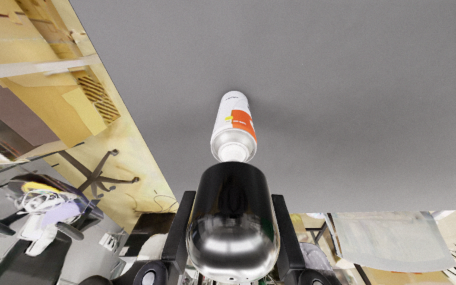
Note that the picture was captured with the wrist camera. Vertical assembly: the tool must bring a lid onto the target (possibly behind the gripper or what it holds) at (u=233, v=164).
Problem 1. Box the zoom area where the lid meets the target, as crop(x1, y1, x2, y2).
crop(130, 90, 310, 270)
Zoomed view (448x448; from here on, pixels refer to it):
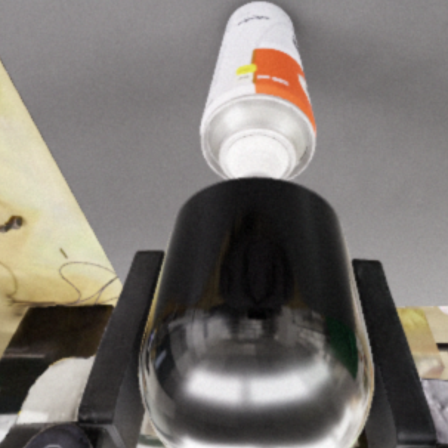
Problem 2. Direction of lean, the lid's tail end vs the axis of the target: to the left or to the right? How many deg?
0 degrees
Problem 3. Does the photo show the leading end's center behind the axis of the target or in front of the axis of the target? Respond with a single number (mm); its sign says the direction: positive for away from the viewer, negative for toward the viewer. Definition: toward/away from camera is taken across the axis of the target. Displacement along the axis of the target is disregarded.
-2.9
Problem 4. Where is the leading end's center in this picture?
(257, 238)
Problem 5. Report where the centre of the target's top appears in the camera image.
(256, 185)
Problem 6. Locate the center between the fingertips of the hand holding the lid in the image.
(255, 265)
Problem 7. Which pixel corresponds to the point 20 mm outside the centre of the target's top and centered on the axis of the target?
(256, 227)
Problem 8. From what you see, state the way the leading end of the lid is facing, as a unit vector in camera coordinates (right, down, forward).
[0.05, -0.57, 0.82]
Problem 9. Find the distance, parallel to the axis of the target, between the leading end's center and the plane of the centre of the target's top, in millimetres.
26.9 mm
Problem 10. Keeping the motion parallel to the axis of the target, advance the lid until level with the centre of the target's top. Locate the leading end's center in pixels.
(257, 179)
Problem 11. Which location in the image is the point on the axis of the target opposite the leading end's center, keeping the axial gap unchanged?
(255, 244)
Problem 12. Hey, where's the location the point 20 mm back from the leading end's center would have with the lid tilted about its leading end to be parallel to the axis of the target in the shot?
(256, 301)
